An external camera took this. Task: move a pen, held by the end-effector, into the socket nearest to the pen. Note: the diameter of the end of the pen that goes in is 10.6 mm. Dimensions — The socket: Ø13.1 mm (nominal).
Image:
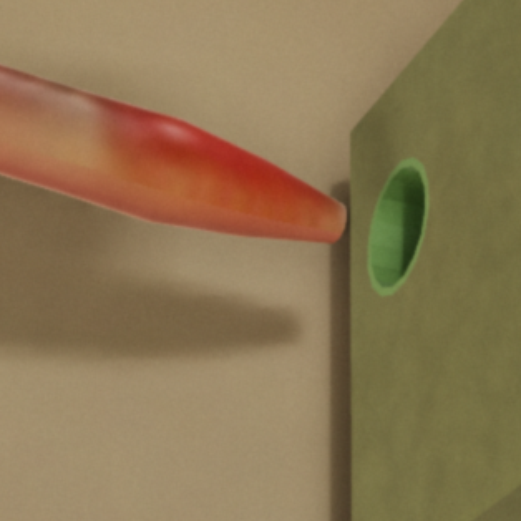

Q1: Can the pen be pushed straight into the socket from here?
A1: No. Swing the pen's rear end 4° down in the image and 6° away from the camera, pivoting on its leading end. Move the pen 1.1 mm up in the image and 2.8 mm away from the camera. Then guide it straight in.
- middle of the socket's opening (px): (397,226)
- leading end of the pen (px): (335,223)
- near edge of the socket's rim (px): (421,231)
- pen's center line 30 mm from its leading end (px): (69,141)
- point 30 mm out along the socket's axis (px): (127,166)
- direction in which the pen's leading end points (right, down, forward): [0.81, 0.28, 0.51]
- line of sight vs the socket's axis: 67°
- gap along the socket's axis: 8.0 mm
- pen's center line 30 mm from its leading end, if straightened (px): (54,161)
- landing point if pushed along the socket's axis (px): (404,238)
